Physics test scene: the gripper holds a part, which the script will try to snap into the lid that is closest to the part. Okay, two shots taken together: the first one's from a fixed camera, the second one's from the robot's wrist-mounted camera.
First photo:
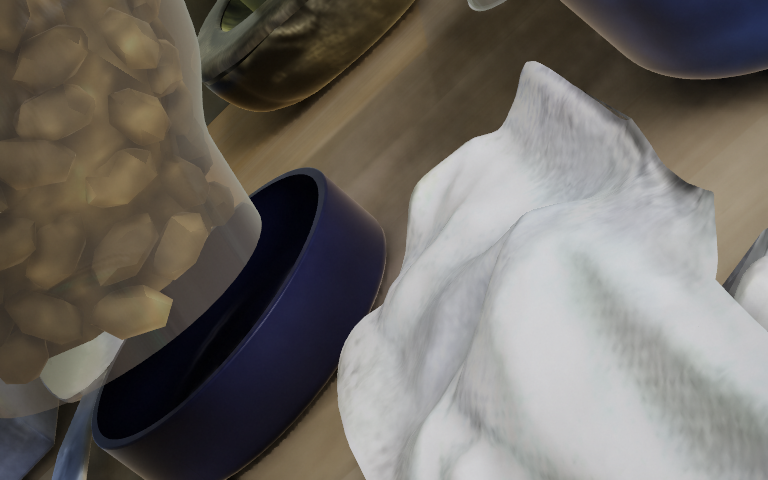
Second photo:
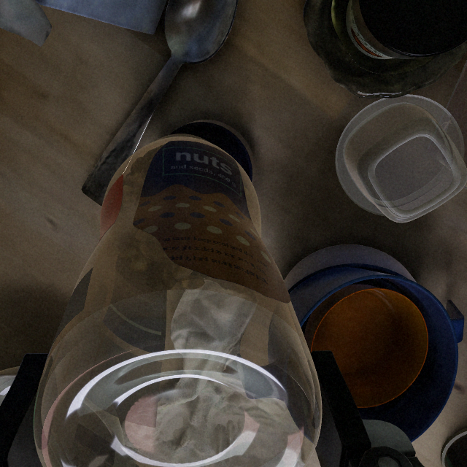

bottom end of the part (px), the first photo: [118, 305]
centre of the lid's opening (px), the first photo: [205, 301]
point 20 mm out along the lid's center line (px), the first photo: [123, 237]
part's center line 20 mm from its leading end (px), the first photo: [55, 218]
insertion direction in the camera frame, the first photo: [0.71, 0.61, 0.35]
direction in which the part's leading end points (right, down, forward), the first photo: [0.49, 0.78, 0.38]
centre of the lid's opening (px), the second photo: [203, 172]
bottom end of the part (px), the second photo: [182, 180]
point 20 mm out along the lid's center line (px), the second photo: [196, 179]
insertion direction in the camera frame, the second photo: [0.15, -0.33, 0.93]
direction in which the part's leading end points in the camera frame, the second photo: [-0.10, -0.44, 0.89]
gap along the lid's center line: 14 mm
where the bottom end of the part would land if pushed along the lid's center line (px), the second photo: [187, 175]
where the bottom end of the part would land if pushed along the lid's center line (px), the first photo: [176, 349]

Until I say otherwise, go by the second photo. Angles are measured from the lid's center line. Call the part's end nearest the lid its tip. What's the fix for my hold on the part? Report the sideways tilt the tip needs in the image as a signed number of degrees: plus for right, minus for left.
14°

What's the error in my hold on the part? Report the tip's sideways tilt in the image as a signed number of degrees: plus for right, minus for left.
-14°

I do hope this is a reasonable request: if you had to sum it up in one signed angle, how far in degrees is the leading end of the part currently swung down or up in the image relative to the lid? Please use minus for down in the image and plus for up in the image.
+7°

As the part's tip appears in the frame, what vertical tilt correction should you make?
Tip tilted down

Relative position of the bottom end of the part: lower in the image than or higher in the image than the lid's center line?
lower

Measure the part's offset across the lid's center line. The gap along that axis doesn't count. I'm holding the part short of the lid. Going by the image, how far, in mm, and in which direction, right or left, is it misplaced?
11 mm, left

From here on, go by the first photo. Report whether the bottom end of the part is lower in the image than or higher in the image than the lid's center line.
lower

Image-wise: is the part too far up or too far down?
Too far down
